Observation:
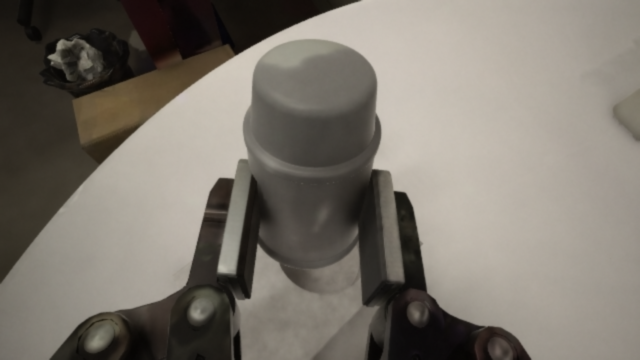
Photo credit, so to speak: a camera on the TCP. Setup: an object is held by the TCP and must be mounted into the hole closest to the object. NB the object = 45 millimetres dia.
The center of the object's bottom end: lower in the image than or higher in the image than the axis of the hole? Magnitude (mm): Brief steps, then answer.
Bottom at (307, 216), hole at (323, 242)
Gap along the axis ≈ 38.5 mm
Pushed straight in, it lands at (305, 241)
Its miss has a component of 1.2 px toward the top of the picture
Scale that way ≈ 1.91 px/mm
Offset = 1.2 / 1.91 = 0.6 mm
=> 0.6 mm higher

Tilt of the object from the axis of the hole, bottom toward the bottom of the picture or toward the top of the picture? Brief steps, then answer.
Bottom at (307, 216)
50 mm back along its center line: (315, 127)
If it were straight, that would be at (311, 153)
The difference has a component of 28.3 px toward the top of the picture
At about 3.16 px/mm, that's 28.3 / 3.16 = 9.0 mm
Its rear end leans asin(9.0 / 50) = 10° that way, so its bottom points toward the bottom of the picture
=> Down

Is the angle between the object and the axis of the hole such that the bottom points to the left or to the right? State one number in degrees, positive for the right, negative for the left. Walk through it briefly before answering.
Bottom at (307, 216)
50 mm back along its center line: (315, 127)
If it were straight, that would be at (311, 153)
The difference has a component of 3.1 px to the right
At about 3.73 px/mm, that's 3.1 / 3.73 = 0.8 mm
Its rear end leans asin(0.8 / 50) = 1° that way, so its bottom points to the left
=> -1
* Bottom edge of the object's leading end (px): (306, 271)
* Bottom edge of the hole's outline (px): (324, 294)
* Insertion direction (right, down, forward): [-0.06, 0.43, 0.90]
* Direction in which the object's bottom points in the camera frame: [-0.07, 0.59, 0.81]
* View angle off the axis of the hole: 15 degrees
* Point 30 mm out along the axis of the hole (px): (328, 225)
